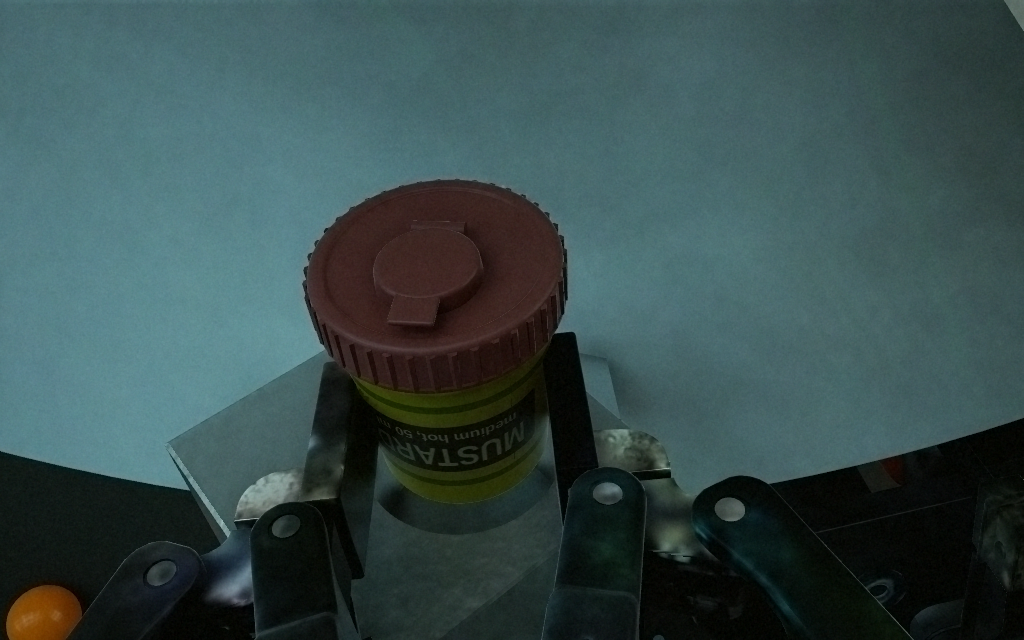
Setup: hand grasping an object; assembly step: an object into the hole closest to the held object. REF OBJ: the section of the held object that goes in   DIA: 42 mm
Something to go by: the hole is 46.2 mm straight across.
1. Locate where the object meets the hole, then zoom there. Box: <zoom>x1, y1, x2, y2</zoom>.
<zoom>160, 140, 660, 640</zoom>
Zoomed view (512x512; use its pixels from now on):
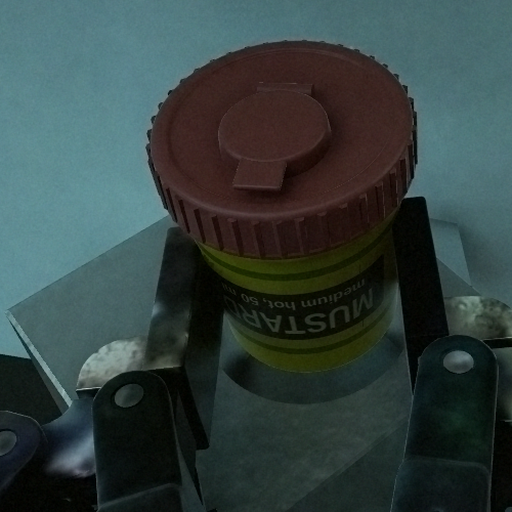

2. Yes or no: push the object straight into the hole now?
Yes. It's lined up and straight, so push it straight in.
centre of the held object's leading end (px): (312,301)
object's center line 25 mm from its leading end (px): (299,227)
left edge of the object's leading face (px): (228,316)
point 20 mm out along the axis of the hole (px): (300,255)
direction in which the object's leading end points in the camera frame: [0.07, 0.69, 0.72]
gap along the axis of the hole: 2.7 mm
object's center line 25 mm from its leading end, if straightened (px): (301,227)
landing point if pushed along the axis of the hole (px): (313,308)
